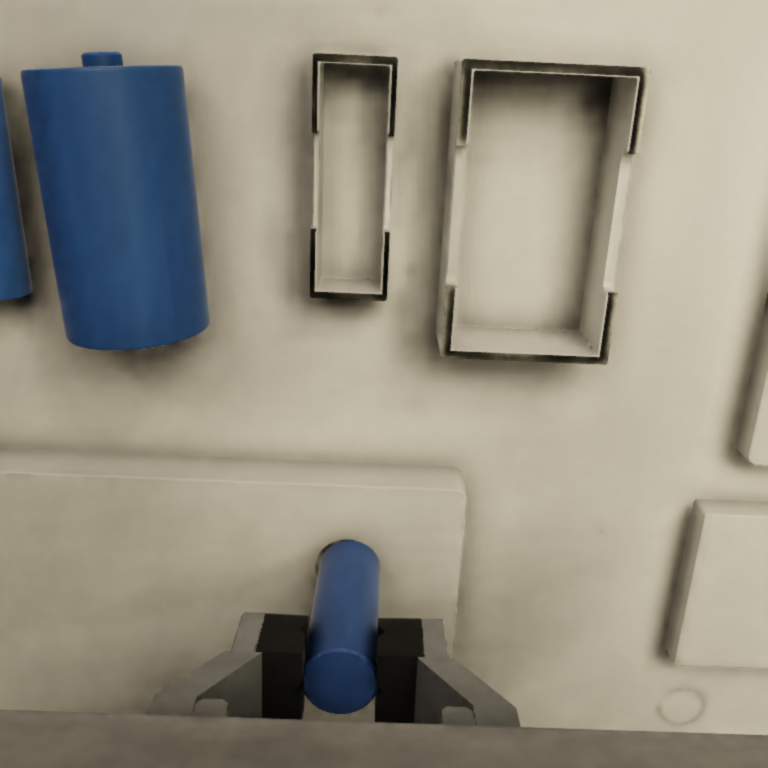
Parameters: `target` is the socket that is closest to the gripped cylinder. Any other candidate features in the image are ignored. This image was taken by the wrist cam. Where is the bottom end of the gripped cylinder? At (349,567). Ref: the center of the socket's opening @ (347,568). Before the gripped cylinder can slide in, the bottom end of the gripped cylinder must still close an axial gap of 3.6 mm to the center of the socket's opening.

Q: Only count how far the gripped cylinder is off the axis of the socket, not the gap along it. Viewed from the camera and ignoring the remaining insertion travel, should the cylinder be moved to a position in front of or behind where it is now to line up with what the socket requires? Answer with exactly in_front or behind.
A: behind

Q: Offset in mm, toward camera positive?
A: 3 mm

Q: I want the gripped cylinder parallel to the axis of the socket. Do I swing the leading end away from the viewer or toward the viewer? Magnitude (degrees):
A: 5 deg toward
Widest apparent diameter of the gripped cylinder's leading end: 61 px
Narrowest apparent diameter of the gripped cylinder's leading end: 54 px
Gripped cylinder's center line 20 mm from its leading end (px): (346,607)
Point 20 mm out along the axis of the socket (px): (344,614)
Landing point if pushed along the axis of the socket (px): (350,559)
